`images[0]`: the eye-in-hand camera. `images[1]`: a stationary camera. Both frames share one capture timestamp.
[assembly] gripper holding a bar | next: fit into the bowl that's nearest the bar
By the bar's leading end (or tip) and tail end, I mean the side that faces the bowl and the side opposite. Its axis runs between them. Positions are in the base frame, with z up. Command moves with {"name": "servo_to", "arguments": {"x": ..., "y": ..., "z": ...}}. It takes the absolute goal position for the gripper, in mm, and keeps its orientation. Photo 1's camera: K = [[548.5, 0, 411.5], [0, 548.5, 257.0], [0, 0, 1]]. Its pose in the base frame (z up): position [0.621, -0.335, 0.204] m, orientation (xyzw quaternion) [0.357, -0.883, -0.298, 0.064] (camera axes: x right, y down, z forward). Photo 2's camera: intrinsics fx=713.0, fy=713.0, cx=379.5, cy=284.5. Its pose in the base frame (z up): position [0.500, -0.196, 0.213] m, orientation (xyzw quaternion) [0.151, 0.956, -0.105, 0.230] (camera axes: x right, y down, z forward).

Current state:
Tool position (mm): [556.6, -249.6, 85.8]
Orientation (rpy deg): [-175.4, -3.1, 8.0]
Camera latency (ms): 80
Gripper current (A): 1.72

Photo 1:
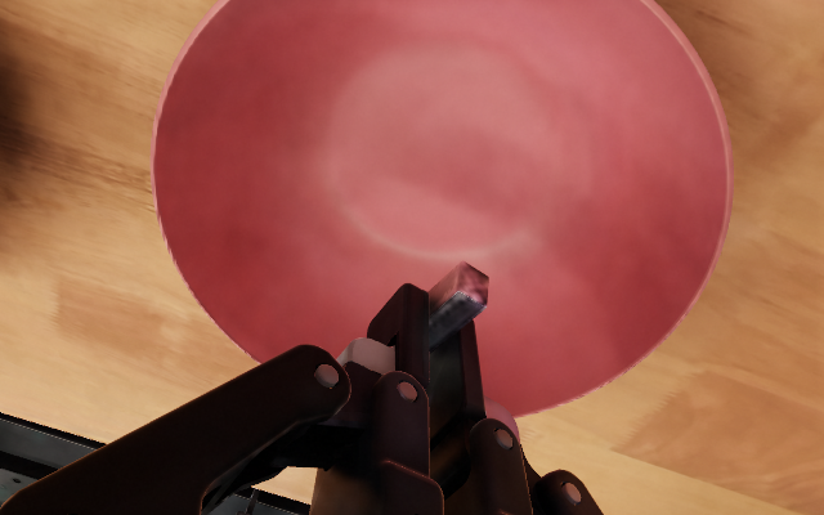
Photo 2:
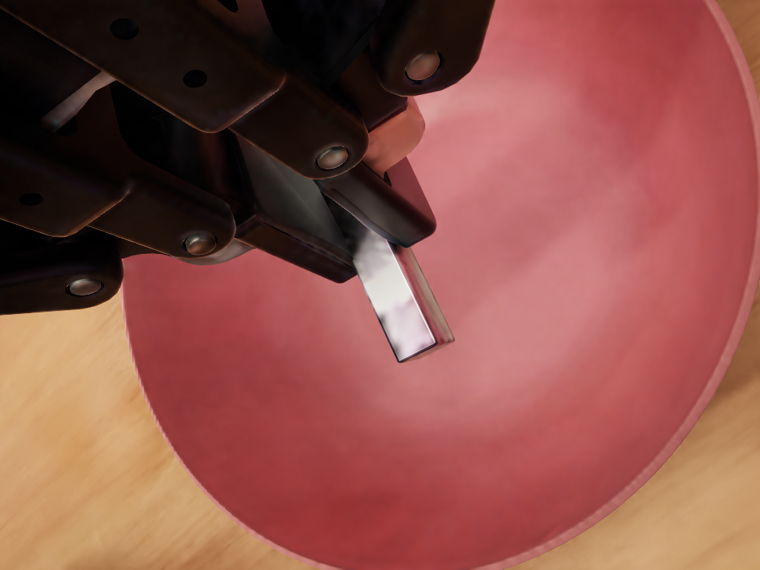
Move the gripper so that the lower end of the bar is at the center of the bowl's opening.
{"name": "servo_to", "arguments": {"x": 565.9, "y": -261.7, "z": 68.5}}
